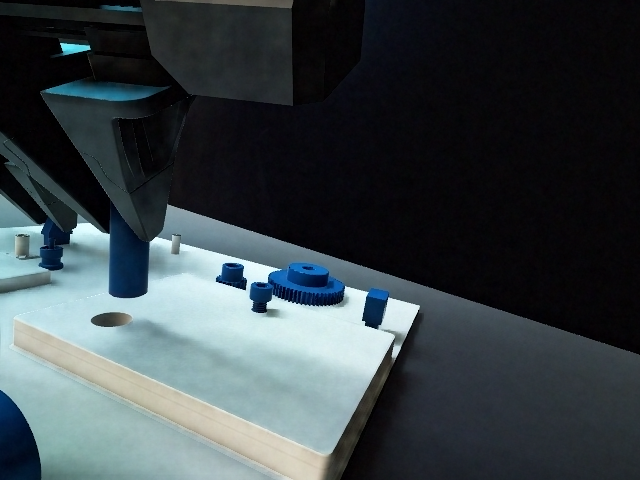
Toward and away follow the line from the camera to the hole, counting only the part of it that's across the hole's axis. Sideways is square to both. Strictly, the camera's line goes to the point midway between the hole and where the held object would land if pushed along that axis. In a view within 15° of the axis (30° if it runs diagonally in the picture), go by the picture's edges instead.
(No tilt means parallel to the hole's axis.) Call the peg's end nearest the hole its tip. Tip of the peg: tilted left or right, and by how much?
Right by 2°

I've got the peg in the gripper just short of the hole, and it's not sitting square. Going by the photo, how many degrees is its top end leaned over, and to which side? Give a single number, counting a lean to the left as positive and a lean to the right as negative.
2°

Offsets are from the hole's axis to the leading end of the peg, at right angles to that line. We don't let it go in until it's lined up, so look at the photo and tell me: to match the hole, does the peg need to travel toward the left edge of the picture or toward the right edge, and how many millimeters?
Toward the left edge, 6 mm
